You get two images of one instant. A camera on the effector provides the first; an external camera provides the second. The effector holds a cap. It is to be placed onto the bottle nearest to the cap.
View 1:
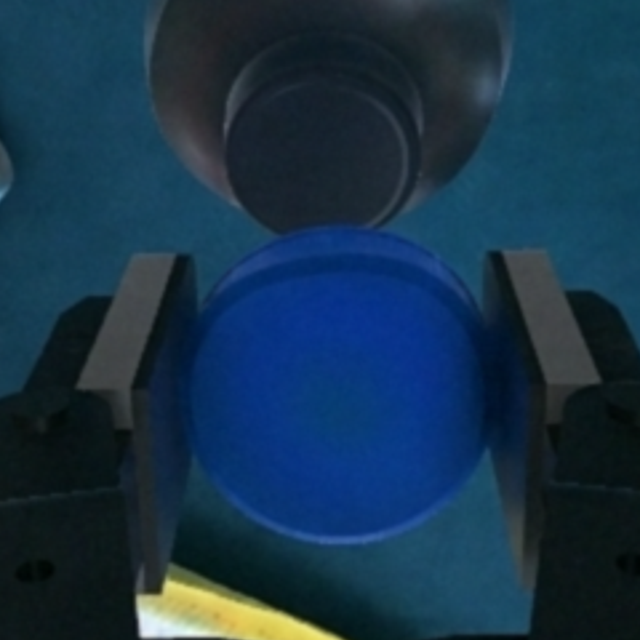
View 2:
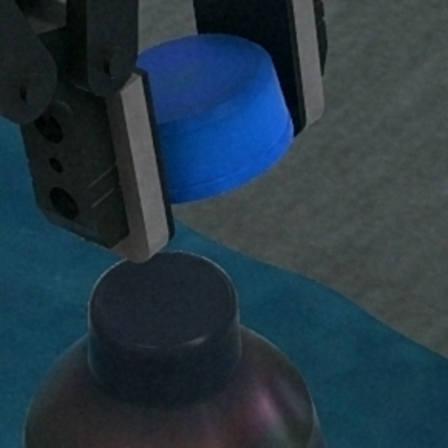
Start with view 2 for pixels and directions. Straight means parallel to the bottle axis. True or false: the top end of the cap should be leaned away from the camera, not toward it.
False
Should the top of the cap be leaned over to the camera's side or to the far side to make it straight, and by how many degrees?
To the camera's side, 12 degrees.
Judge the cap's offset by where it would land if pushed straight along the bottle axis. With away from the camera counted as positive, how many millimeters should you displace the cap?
4 mm
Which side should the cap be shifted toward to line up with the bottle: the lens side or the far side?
the far side
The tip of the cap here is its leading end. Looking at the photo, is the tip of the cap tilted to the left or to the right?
To the right.
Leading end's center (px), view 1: (339, 362)
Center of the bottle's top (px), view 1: (323, 164)
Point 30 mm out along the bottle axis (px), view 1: (321, 269)
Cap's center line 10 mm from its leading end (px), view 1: (340, 387)
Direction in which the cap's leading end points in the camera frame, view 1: [-0.02, -0.16, 0.99]
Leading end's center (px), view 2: (196, 151)
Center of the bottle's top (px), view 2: (162, 296)
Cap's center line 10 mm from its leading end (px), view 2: (182, 102)
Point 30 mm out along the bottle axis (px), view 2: (156, 174)
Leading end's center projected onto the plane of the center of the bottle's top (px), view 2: (202, 309)
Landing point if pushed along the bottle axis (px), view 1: (338, 215)
